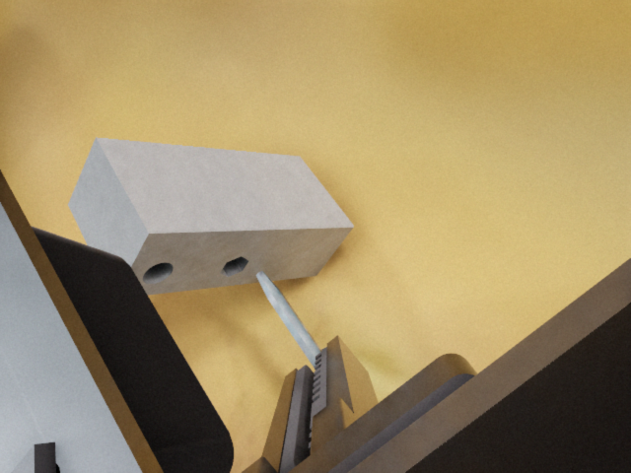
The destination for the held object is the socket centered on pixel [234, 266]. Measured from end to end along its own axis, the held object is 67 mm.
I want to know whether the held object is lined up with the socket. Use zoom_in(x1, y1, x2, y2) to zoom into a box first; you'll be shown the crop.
zoom_in(180, 230, 330, 380)
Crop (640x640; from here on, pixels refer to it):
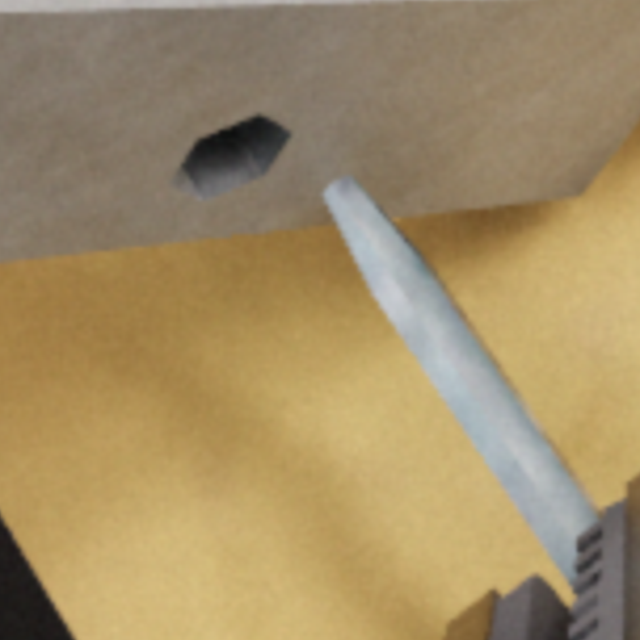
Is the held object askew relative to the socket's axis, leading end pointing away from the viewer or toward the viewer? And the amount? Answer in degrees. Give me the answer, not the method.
toward, 5°
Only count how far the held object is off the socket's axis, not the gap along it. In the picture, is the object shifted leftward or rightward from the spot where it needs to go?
It's shifted rightward.
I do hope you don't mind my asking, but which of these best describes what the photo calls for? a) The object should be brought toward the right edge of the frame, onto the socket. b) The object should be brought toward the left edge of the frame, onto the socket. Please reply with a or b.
b
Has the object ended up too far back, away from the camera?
Yes
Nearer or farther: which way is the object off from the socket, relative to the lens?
Farther
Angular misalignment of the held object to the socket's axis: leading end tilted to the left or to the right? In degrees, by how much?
left, 1°
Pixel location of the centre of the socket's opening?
(231, 158)
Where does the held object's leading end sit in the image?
(338, 186)
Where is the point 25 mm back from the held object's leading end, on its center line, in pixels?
(548, 493)
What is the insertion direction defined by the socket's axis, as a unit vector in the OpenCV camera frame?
[-0.52, -0.72, 0.46]
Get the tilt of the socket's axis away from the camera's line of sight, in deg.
61°
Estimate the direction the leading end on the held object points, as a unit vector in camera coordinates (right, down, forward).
[-0.55, -0.74, 0.39]
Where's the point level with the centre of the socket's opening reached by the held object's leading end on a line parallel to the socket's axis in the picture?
(327, 168)
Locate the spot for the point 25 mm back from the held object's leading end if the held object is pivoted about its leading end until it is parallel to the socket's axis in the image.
(535, 490)
